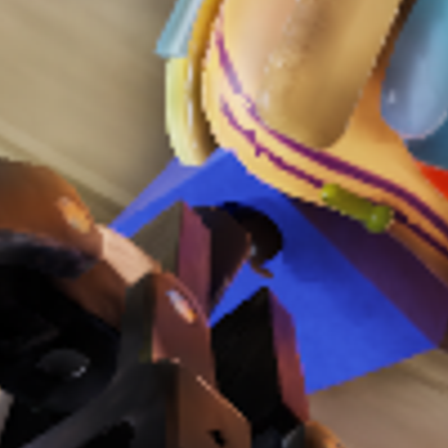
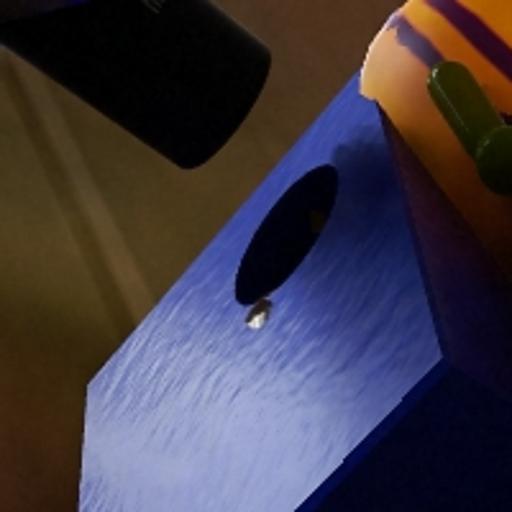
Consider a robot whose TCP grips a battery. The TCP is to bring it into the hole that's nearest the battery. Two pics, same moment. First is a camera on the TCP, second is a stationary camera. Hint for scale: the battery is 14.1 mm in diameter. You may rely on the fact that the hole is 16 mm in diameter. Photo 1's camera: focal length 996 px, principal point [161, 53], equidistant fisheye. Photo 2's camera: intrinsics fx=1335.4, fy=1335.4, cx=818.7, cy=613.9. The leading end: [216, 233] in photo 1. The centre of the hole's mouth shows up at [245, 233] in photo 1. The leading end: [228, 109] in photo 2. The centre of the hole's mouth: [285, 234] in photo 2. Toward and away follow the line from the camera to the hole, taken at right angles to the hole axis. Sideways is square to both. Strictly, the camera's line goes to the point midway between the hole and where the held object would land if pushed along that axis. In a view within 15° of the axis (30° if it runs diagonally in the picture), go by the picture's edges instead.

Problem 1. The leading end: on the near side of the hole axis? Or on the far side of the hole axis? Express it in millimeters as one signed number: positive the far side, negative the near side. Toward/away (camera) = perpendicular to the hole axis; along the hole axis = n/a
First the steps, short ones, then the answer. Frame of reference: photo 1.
Photo 1: leading end at [216, 233], hole at [245, 233]
Photo 2: leading end at [228, 109], hole at [285, 234]
Let g be the gap along the axis, d the offset away from photo 1's camera, and s the offset to the right in photo 1
s ≈ -4.5 mm
In photo 1 it looks 2.8 mm out along the axis: 0.77 g + 0.64 d + 0.01 s = 2.8
In photo 2 it looks -6.6 mm across the axis (down is positive): 1.0 d + 0.04 s = -6.6
Solving: g = 9.0 mm, d = -6.4 mm
=> -6.4
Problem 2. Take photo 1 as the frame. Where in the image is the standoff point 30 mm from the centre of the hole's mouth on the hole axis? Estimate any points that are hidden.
[175, 345]
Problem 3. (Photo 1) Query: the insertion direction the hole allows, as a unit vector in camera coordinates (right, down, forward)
[0.46, -0.53, 0.71]
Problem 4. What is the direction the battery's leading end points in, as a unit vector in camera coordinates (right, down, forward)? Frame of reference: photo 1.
[0.46, -0.53, 0.71]
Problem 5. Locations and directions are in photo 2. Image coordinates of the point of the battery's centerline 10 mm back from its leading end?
[126, 34]
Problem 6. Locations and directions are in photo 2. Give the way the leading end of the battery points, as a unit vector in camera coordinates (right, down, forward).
[0.60, 0.41, 0.69]
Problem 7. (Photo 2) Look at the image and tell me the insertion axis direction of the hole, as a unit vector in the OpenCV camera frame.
[0.60, 0.40, 0.69]
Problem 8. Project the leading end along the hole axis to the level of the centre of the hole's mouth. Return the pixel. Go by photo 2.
[311, 170]
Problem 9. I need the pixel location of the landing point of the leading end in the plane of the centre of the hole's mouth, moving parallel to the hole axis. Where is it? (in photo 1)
[237, 202]
